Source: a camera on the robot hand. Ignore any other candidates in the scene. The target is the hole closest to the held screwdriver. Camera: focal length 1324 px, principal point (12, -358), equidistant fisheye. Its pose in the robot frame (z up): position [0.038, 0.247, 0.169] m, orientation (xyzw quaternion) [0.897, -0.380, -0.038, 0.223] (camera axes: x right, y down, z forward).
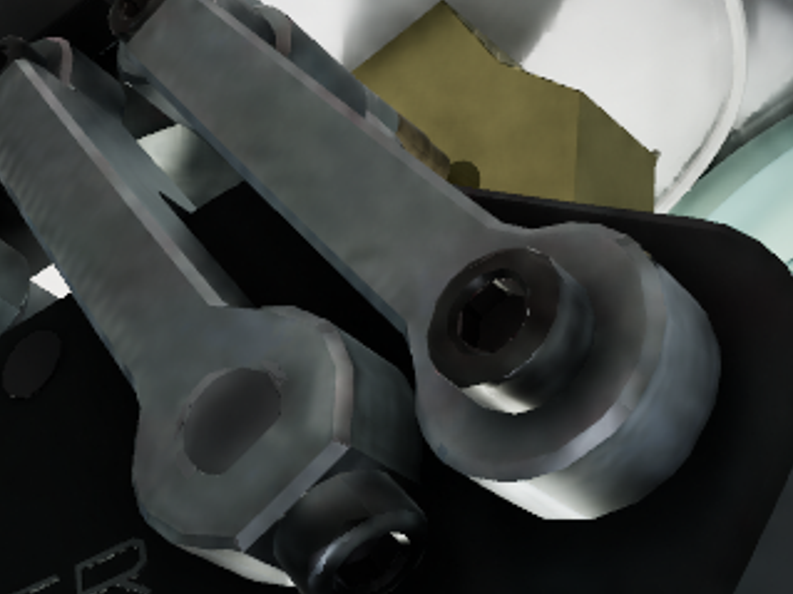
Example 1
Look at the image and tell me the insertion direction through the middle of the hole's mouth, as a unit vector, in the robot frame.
[0.01, -1.00, 0.00]
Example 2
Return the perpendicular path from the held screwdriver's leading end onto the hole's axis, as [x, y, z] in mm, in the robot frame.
[-1.1, 0.0, -3.1]
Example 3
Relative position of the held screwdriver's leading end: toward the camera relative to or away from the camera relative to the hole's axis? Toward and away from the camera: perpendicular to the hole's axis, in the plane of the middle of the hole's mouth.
Toward
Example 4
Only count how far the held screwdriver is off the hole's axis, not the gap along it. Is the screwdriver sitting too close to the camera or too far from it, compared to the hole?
Too close
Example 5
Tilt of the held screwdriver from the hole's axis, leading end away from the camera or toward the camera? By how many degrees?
0 degrees
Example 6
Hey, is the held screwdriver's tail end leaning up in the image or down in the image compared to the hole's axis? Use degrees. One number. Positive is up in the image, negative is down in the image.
+2
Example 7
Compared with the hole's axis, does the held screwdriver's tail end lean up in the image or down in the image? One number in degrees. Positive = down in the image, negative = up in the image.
-2
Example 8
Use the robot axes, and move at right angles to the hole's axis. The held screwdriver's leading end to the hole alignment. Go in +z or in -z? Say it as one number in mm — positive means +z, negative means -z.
-3.1
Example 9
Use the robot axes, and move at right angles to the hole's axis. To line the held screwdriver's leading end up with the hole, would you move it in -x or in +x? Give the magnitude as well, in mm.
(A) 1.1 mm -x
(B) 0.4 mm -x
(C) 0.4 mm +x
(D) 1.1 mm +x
A
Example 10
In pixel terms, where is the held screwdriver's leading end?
(434, 174)
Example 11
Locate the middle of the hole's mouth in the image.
(455, 186)
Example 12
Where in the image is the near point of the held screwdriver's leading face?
(448, 184)
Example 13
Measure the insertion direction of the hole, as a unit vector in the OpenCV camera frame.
[0.71, 0.60, 0.37]
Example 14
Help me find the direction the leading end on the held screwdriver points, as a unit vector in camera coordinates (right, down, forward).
[0.69, 0.63, 0.36]
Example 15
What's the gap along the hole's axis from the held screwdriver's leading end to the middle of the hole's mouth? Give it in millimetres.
10.5 mm
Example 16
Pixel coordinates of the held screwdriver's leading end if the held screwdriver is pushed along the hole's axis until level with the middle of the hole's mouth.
(467, 196)
